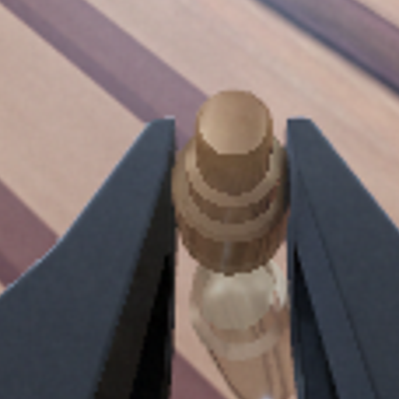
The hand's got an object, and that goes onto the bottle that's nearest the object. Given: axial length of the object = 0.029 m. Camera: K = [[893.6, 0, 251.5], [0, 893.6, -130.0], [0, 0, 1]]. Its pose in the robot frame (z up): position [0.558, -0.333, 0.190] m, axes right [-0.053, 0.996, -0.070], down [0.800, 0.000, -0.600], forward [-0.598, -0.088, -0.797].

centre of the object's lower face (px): (232, 216)
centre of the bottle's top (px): (233, 283)
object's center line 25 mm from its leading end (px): (233, 138)
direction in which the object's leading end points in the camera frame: [-0.02, 0.62, 0.78]
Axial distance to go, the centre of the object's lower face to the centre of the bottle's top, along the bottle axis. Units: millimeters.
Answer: Can't tell exactly from nearly end-on: about 0 to 13 mm. A look from the side would help.
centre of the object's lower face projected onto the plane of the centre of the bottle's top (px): (236, 228)
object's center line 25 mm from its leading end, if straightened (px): (211, 144)
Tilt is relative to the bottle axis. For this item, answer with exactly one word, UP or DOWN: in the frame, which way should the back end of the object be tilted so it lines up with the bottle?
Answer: DOWN
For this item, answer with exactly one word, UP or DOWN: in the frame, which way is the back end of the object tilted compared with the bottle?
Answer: UP
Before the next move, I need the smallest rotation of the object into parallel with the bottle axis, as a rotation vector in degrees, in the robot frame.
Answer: [5, 2, 0]
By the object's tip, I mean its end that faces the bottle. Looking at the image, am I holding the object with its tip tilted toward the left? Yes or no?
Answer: Yes
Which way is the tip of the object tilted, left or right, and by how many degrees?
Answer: Left, 5.1 degrees
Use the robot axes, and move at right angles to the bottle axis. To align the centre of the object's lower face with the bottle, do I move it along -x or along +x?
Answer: +x
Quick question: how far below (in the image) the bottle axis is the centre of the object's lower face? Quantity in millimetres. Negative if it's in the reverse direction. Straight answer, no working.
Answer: -7
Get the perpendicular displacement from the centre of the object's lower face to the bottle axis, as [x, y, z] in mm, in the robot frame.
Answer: [6.7, 0.1, 0.0]
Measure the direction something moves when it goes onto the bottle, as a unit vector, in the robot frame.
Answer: [0.00, 0.00, -1.00]
